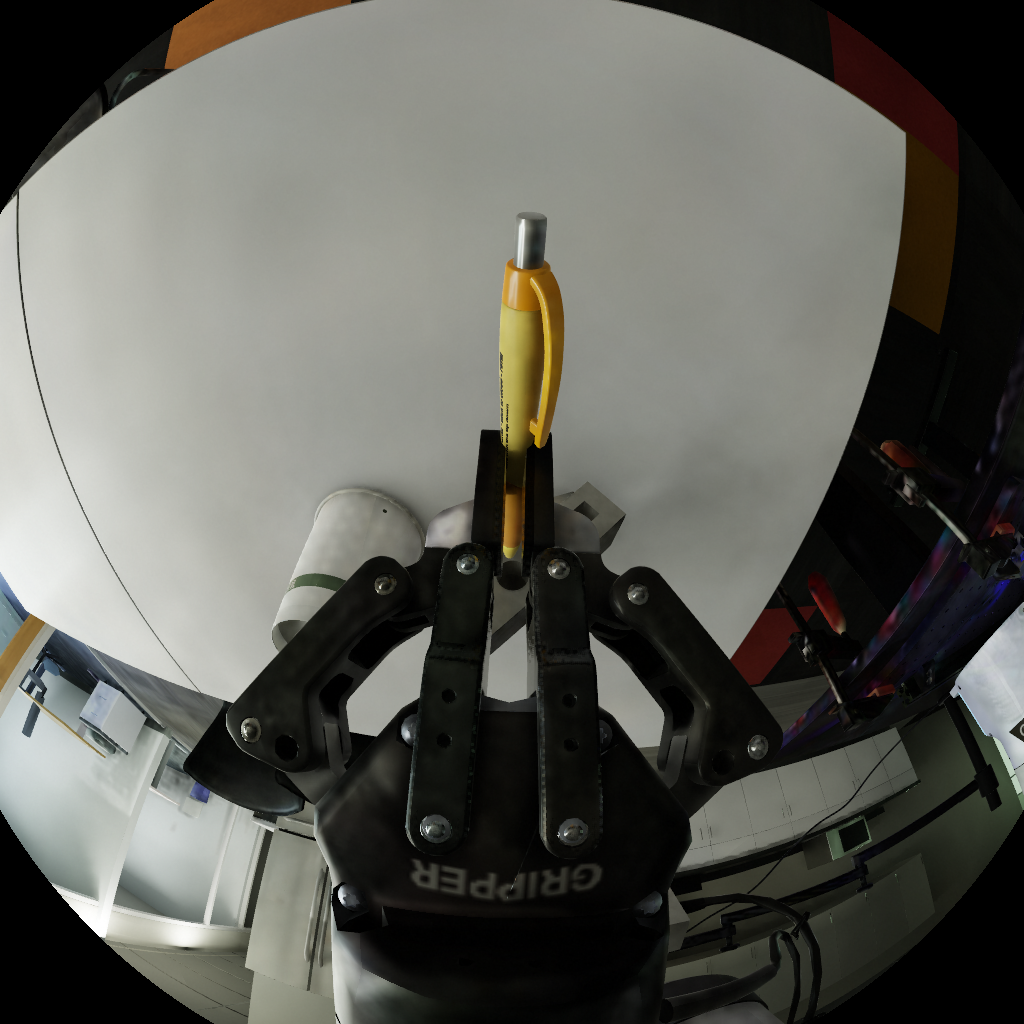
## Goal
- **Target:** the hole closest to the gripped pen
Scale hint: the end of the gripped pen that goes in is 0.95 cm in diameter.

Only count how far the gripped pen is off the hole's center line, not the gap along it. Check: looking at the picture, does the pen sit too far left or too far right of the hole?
Too far left
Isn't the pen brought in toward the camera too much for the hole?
No
